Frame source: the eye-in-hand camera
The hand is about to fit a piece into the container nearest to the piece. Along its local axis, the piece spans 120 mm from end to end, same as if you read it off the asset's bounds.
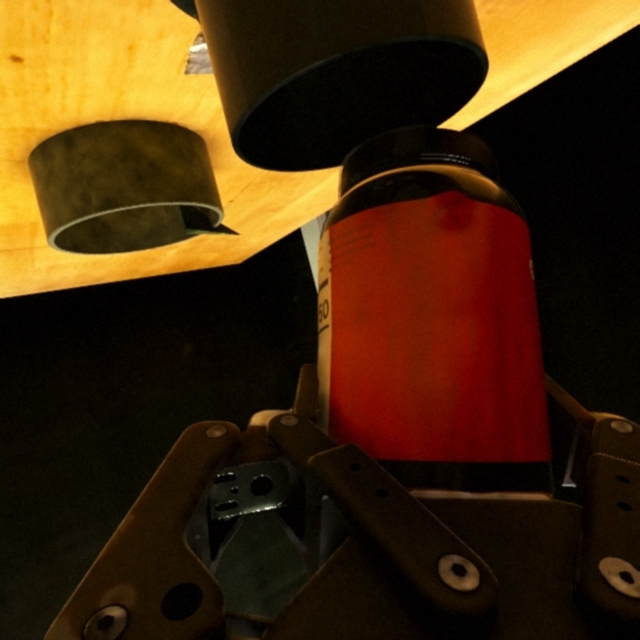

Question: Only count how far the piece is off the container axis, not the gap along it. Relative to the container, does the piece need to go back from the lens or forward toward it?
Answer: Forward toward the lens, 29.0 mm.

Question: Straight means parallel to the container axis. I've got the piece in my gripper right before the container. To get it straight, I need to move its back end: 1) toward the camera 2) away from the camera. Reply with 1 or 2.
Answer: 2

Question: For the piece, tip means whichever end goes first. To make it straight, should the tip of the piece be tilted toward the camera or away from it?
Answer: The tip should be tilted 18° toward the camera.

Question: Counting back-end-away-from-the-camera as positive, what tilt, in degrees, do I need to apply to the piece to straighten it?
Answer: 18 degrees

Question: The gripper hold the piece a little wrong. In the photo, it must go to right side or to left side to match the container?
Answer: Left side

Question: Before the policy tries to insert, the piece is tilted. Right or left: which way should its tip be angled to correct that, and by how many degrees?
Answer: Left, 11 degrees

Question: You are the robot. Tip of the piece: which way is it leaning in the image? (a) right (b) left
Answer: a

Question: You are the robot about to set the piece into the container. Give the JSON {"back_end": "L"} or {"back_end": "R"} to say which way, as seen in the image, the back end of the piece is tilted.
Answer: {"back_end": "L"}
